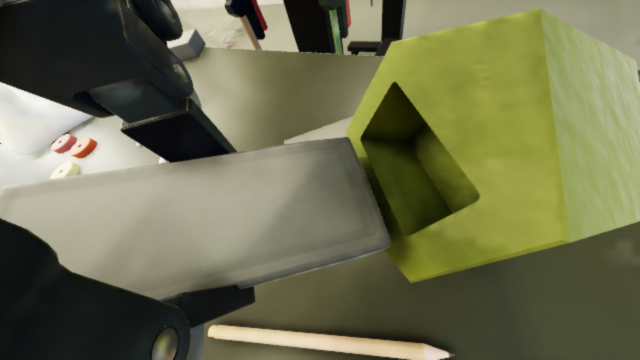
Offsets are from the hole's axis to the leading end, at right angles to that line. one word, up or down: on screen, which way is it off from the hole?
down
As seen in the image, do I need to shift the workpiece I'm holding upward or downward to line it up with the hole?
upward
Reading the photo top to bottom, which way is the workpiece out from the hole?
Toward the bottom
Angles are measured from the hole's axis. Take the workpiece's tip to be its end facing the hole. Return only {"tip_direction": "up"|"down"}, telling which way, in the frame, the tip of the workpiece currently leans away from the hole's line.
{"tip_direction": "up"}
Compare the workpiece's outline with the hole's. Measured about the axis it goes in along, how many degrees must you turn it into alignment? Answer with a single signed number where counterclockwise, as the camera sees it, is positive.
+6 degrees
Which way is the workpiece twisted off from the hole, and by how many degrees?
Clockwise, 6°
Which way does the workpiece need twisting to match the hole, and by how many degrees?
Counterclockwise, 6°
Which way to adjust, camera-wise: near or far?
Near.
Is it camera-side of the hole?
No.
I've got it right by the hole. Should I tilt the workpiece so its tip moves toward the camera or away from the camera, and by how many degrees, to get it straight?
Tip away from the camera, 11°
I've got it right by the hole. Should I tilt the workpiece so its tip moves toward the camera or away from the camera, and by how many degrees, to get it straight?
Tip away from the camera, 11°
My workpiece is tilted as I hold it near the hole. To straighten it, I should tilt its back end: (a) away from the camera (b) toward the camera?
b
